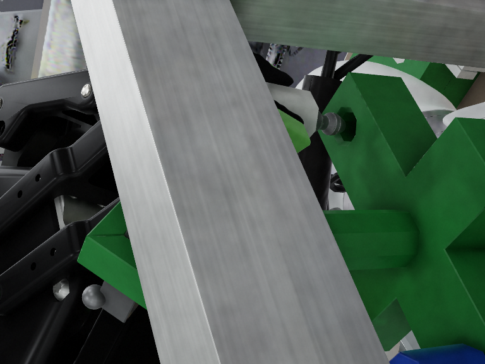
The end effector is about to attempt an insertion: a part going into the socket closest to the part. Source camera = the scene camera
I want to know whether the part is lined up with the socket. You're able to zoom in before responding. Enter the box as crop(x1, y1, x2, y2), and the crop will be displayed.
crop(280, 70, 380, 170)
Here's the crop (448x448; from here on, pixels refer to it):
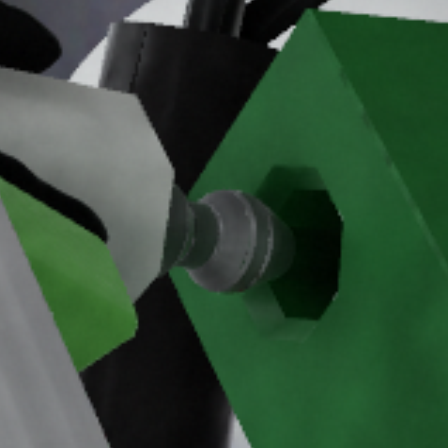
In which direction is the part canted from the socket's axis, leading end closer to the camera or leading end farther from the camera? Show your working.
If it were straight, the part would be seen about 54° from end-on
It's seen about 47° from end-on
Its back end leans 54 - 47 = 7° closer to the camera, so its leading end points farther from the camera
Answer: Farther
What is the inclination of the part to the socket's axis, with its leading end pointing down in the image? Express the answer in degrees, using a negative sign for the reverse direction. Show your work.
Leading end at [278, 250]
10 mm back along its center line: [171, 231]
If it were straight, that would be at [158, 243]
The difference has a component of 13.2 px up in the image
At about 14.95 px/mm, that's 13.2 / 14.95 = 0.9 mm
Its back end leans asin(0.9 / 10) = 5° that way, so its leading end points down in the image
Answer: 5
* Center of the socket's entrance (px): [288, 253]
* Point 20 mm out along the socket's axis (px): [42, 239]
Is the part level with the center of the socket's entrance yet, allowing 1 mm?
Yes
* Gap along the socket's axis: 0.8 mm
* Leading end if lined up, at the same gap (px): [279, 252]
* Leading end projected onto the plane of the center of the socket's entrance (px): [288, 251]
